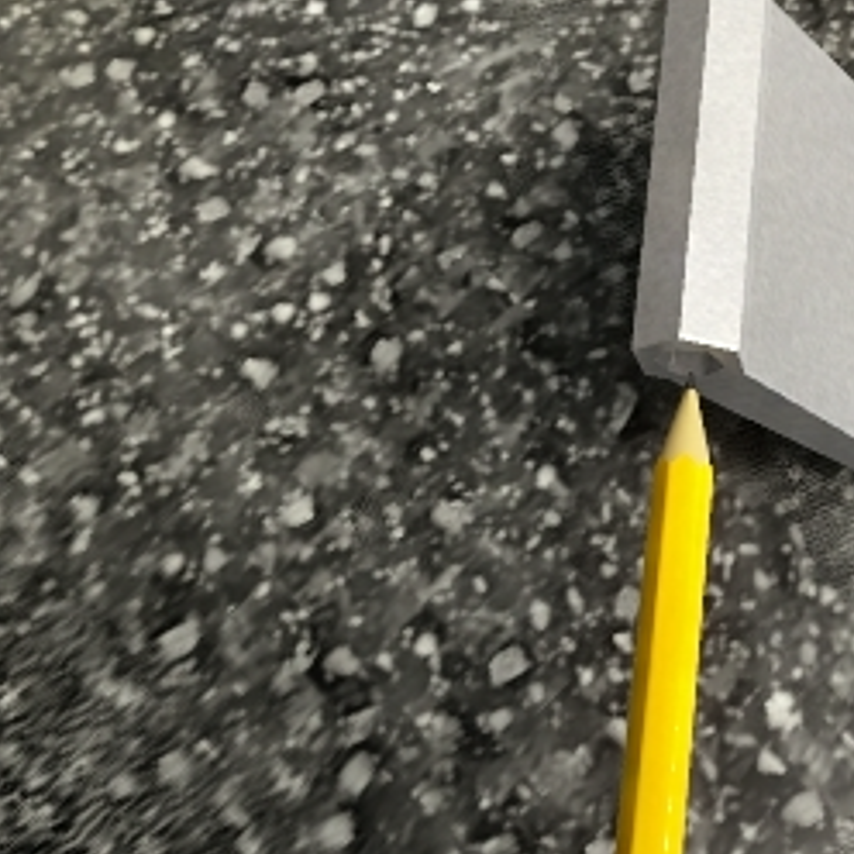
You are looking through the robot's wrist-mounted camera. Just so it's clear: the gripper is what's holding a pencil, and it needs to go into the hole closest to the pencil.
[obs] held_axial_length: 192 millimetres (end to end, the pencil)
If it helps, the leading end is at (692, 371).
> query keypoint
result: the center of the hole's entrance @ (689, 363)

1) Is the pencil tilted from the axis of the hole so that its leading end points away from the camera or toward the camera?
away
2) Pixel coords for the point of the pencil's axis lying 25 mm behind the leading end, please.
(675, 553)
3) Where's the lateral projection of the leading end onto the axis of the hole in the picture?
(689, 366)
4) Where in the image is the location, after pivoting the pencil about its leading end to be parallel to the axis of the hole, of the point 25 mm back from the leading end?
(675, 558)
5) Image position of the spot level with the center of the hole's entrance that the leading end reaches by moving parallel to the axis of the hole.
(692, 368)
